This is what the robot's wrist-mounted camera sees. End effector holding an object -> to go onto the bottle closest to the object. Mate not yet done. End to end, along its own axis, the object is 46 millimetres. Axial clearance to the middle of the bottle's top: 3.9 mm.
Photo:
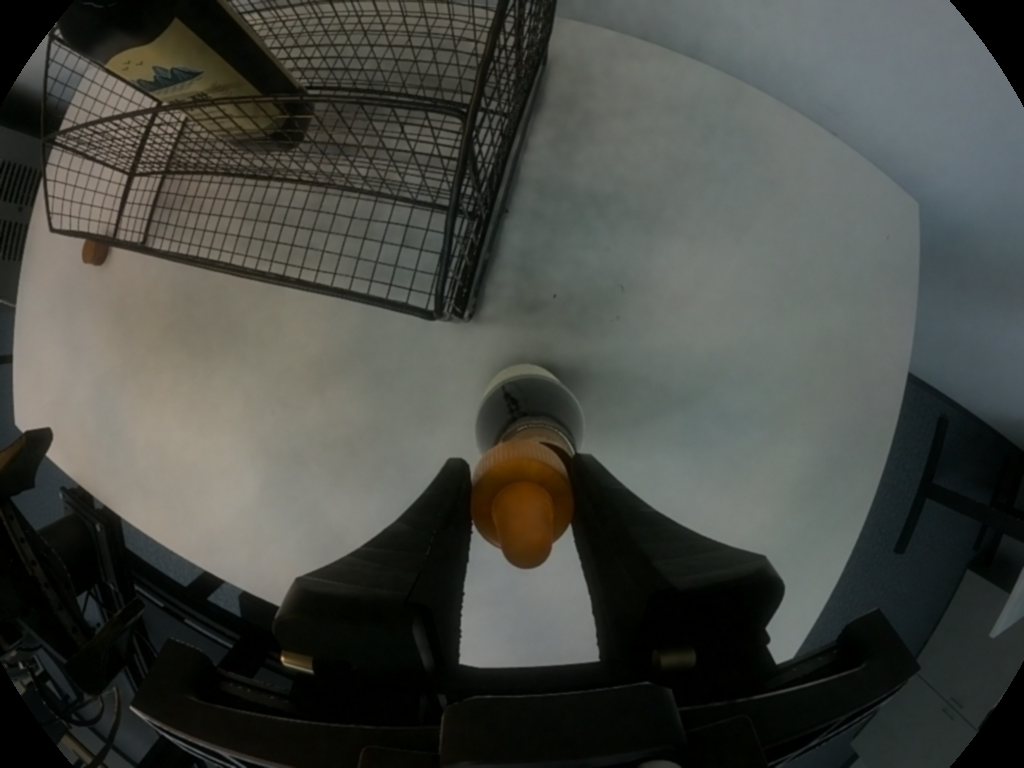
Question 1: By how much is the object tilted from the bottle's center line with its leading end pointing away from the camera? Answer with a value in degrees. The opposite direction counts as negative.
+1
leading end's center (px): (519, 485)
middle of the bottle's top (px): (539, 478)
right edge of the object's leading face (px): (567, 478)
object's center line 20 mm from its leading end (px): (522, 509)
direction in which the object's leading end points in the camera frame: [-0.02, -0.10, 1.00]
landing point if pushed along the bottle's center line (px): (519, 481)
